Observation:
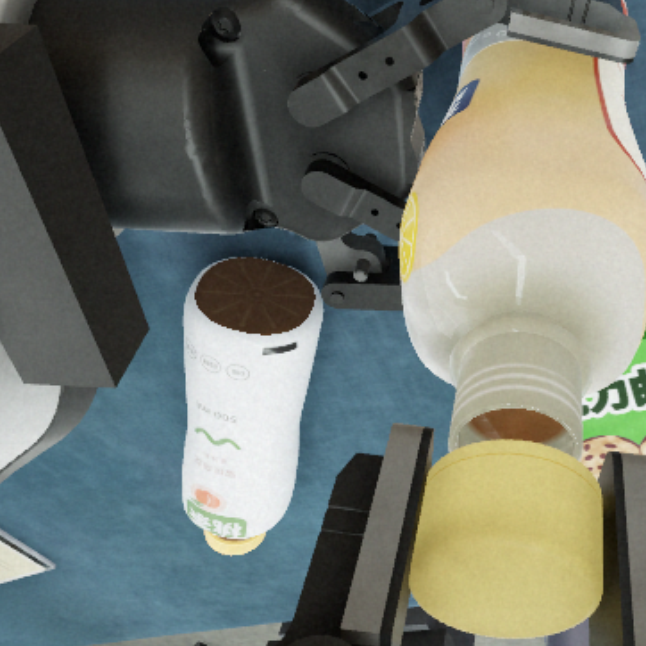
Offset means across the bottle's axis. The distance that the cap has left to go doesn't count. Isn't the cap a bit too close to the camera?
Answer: Yes
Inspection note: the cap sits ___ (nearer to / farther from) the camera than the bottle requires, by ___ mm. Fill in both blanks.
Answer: Nearer to, 5.0 mm
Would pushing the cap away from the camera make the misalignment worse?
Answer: No
